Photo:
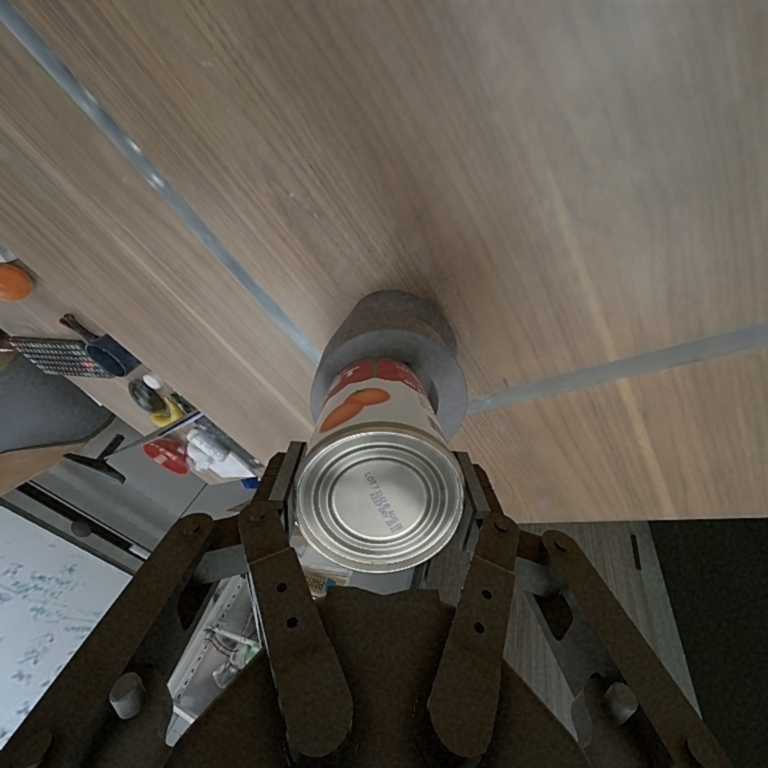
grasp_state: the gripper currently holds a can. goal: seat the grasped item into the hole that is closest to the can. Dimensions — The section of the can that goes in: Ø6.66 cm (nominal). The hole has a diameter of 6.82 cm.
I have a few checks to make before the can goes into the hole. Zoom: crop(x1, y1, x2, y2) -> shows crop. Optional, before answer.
crop(220, 230, 580, 590)
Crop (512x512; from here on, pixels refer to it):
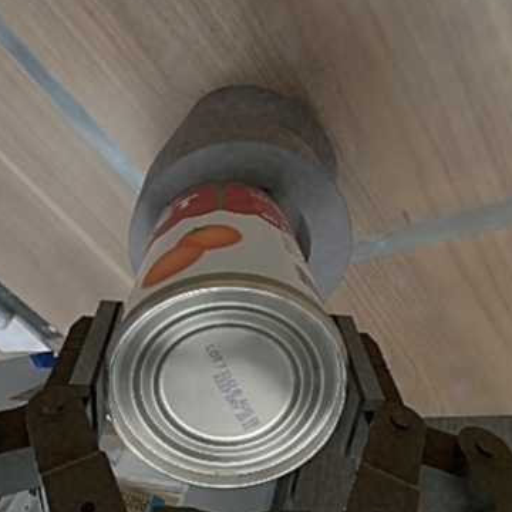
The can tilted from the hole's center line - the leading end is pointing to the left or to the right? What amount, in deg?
0°
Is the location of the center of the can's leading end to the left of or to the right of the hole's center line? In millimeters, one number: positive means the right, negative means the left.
-8.9
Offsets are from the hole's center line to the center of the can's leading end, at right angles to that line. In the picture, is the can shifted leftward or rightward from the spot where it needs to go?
It's shifted leftward.
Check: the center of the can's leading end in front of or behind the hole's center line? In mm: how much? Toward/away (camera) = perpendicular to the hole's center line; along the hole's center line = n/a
5.2 mm in front
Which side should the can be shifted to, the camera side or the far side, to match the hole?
The far side, 5.2 mm.
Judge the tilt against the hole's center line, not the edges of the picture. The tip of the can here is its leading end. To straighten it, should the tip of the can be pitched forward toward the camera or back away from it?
The tip should be pitched forward toward the camera.
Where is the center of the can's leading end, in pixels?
[222, 248]
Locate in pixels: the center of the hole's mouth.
[241, 250]
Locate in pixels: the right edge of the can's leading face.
[293, 241]
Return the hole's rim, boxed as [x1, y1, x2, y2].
[171, 185, 310, 308]
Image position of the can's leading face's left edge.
[151, 254]
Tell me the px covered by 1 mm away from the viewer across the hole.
1.8
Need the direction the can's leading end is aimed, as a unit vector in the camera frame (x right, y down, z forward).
[-0.03, -0.33, 0.94]
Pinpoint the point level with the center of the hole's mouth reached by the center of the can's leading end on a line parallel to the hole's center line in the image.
[222, 243]
